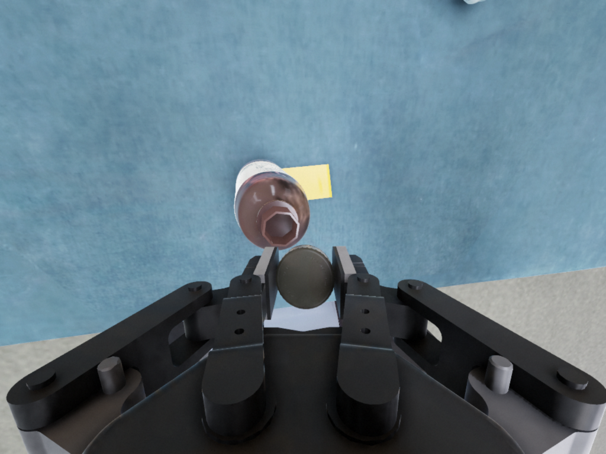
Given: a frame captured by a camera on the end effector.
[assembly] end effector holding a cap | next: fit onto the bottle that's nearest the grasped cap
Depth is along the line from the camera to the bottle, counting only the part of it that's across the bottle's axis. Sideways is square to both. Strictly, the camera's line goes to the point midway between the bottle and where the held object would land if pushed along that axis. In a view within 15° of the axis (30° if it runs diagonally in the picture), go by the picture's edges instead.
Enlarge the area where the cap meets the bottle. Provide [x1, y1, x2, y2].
[220, 200, 350, 330]
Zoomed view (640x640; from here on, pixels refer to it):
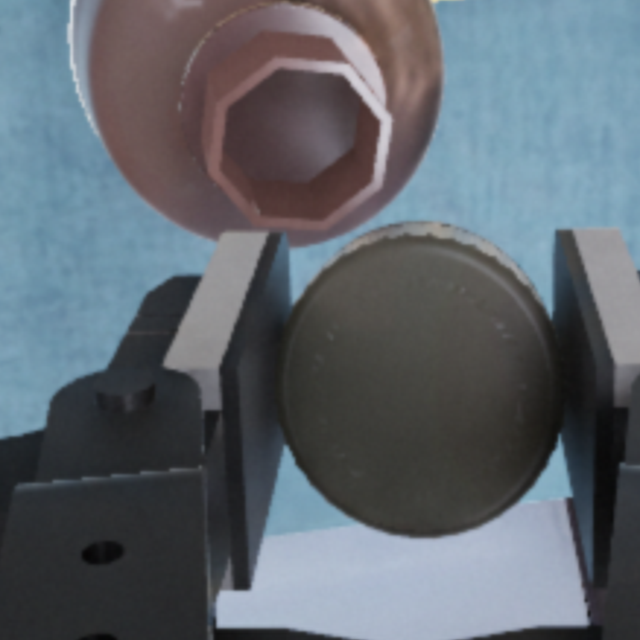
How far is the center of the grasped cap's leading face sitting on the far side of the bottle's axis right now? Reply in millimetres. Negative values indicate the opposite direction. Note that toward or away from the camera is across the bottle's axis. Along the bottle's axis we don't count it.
15.8
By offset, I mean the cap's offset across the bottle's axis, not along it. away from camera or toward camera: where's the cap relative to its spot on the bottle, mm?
away from camera, 15.8 mm
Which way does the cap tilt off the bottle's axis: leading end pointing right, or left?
right
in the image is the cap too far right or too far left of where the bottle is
too far right
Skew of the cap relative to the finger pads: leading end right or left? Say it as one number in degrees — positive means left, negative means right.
0
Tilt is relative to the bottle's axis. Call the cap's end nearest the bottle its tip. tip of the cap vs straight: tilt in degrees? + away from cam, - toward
+22°
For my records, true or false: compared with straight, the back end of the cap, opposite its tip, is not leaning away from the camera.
True
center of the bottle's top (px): (301, 145)
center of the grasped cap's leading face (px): (423, 358)
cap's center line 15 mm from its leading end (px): (420, 380)
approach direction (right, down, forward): [-0.21, -0.29, 0.93]
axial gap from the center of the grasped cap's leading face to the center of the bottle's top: 38.1 mm
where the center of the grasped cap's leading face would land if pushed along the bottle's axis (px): (361, 237)
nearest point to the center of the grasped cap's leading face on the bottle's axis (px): (350, 249)
